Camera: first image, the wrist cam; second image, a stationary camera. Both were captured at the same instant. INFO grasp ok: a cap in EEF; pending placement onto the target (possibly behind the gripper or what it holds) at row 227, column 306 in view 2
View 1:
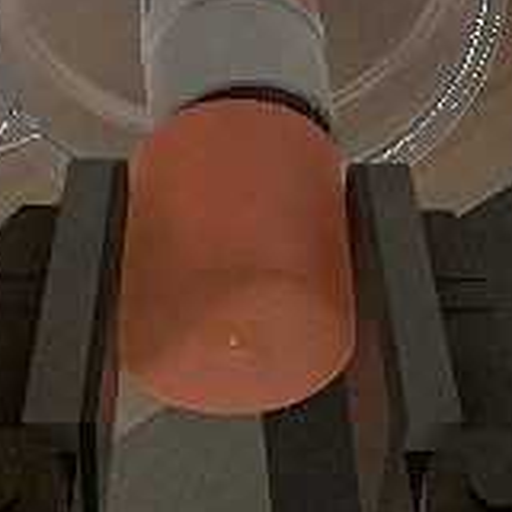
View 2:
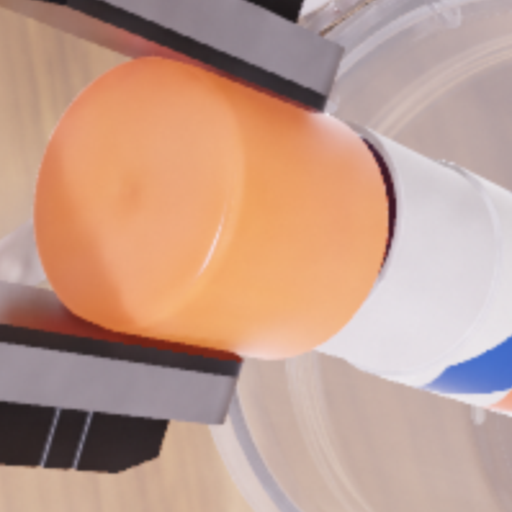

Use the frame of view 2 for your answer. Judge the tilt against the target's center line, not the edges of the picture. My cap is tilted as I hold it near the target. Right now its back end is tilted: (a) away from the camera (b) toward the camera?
b
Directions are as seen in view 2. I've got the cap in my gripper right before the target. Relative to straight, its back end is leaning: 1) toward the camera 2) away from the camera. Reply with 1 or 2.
1
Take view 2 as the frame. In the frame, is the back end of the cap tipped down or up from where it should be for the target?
down
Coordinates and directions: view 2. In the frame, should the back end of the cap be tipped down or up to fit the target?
up
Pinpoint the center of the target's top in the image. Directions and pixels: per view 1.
[245, 157]
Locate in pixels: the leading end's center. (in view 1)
[235, 178]
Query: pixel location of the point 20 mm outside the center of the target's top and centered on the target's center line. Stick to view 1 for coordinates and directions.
[259, 272]
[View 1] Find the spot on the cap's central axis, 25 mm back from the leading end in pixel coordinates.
[236, 347]
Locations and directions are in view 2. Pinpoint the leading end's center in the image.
[279, 232]
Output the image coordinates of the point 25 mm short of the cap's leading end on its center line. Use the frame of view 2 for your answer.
[123, 189]
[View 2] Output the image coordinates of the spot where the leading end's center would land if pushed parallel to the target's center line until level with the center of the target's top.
[302, 241]
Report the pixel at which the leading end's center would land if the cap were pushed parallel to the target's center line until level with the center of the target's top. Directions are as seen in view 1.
[233, 158]
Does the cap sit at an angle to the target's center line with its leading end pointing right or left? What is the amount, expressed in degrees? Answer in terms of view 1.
Right, 4°
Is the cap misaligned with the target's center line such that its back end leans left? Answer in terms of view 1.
Yes
